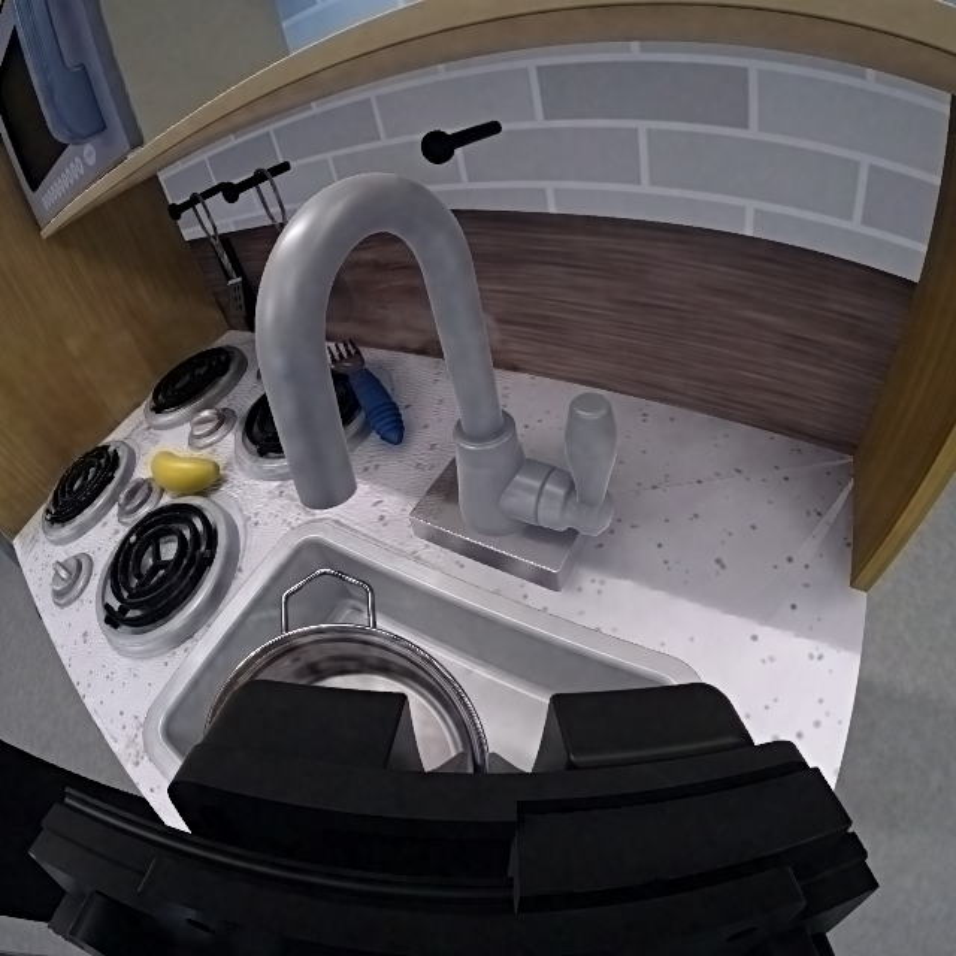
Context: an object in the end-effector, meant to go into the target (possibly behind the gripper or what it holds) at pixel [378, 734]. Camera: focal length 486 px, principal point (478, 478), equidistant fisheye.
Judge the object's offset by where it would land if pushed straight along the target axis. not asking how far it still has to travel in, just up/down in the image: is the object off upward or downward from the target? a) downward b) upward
a
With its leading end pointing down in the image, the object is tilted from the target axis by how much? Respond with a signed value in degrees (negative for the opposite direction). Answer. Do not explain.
-5
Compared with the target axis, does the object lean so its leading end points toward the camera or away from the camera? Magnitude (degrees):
13 degrees away
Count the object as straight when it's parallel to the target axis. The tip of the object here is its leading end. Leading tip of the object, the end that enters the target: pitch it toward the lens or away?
Toward the lens
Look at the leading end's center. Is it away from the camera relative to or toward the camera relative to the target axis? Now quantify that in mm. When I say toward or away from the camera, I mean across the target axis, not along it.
15.7 mm toward
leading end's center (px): (357, 766)
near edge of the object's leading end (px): (455, 814)
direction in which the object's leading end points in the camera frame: [0.01, 0.55, 0.84]
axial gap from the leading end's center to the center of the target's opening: 37.3 mm
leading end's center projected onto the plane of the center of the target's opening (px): (389, 780)
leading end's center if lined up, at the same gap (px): (346, 712)
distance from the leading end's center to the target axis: 23.0 mm
